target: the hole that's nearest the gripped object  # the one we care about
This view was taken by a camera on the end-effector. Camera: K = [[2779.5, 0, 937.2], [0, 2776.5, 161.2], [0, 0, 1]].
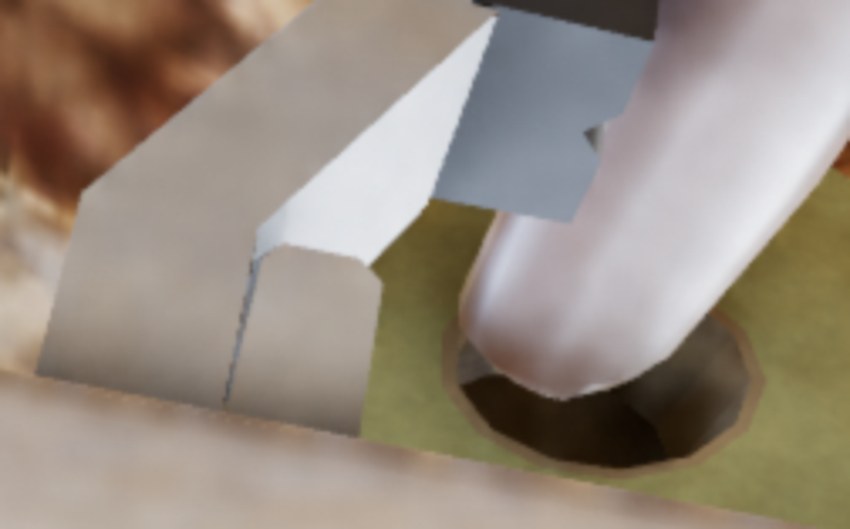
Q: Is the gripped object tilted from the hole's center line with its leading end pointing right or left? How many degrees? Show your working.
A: Leading end at [561, 334]
50 mm back along its center line: [735, 71]
If it were straight, that would be at [755, 49]
The difference has a component of 19.0 px left
At about 16.41 px/mm, that's 19.0 / 16.41 = 1.2 mm
Its rear end leans asin(1.2 / 50) = 1° that way, so its leading end points right
Answer: right, 1°
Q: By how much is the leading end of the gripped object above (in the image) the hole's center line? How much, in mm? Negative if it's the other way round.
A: 0.6
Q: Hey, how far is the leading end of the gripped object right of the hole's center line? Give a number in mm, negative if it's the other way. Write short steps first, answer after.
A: Leading end at [561, 334], hole at [607, 370]
Gap along the axis ≈ 4.7 mm
Pushed straight in, it lands at [547, 355]
Its miss has a component of 60.9 px left
Scale that way ≈ 12.91 px/mm
Offset = 60.9 / 12.91 = 4.7 mm
Answer: -4.7
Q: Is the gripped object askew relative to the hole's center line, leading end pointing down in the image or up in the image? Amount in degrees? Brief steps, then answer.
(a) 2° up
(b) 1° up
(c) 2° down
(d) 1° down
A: Leading end at [561, 334]
50 mm back along its center line: [735, 71]
If it were straight, that would be at [755, 49]
The difference has a component of 25.4 px down in the image
At about 15.06 px/mm, that's 25.4 / 15.06 = 1.7 mm
Its rear end leans asin(1.7 / 50) = 2° that way, so its leading end points up in the image
Answer: a
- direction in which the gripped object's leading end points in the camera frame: [-0.32, 0.36, 0.87]
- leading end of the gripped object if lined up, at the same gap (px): [622, 349]
